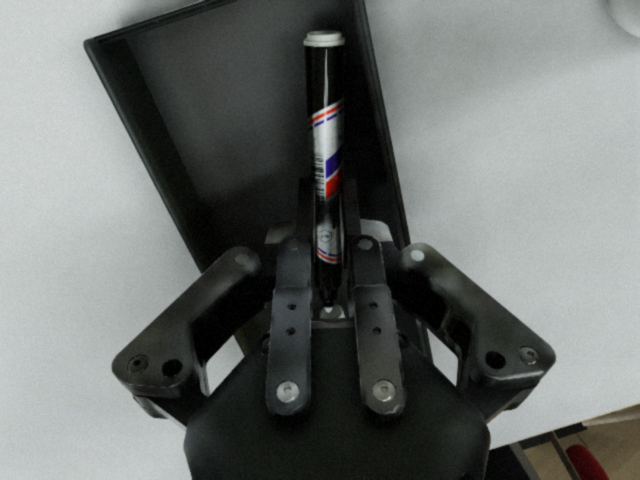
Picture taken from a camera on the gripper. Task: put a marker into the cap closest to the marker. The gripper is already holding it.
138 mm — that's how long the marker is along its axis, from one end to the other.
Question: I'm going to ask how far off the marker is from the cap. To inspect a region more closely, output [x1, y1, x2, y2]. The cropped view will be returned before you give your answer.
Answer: [290, 260, 390, 360]
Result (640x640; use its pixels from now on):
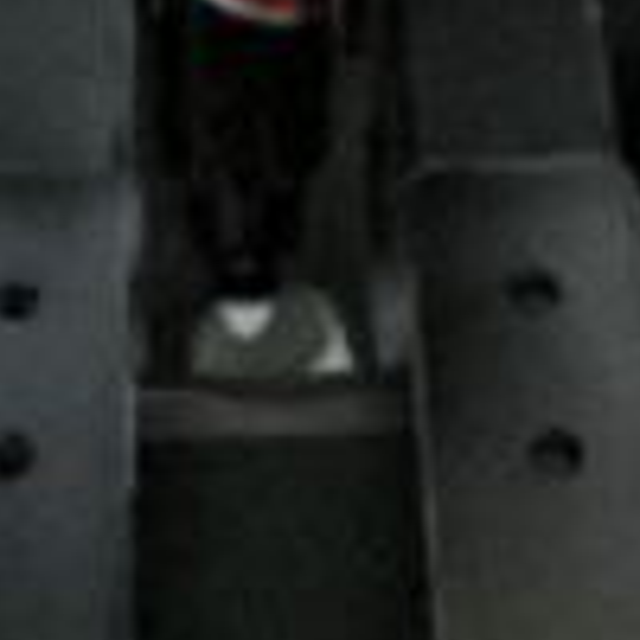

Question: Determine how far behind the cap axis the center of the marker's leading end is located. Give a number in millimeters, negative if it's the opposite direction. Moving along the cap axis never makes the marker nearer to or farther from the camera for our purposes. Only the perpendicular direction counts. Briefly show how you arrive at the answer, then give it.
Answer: Leading end at (246, 333), cap at (261, 332)
Gap along the axis ≈ 4.7 mm
Pushed straight in, it lands at (260, 372)
Its miss has a component of 37.7 px toward the viewer
Scale that way ≈ 7.62 px/mm
Offset = 37.7 / 7.62 = 4.9 mm
So: -4.9

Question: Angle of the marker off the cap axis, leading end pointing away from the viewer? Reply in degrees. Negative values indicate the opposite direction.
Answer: 3
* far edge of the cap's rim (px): (246, 292)
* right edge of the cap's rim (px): (323, 309)
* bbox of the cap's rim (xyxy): [197, 286, 324, 380]
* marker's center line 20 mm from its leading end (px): (243, 148)
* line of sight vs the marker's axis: 48 deg
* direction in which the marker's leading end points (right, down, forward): [0.02, 0.84, 0.54]
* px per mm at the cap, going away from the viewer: 7.5
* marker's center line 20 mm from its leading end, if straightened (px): (182, 155)
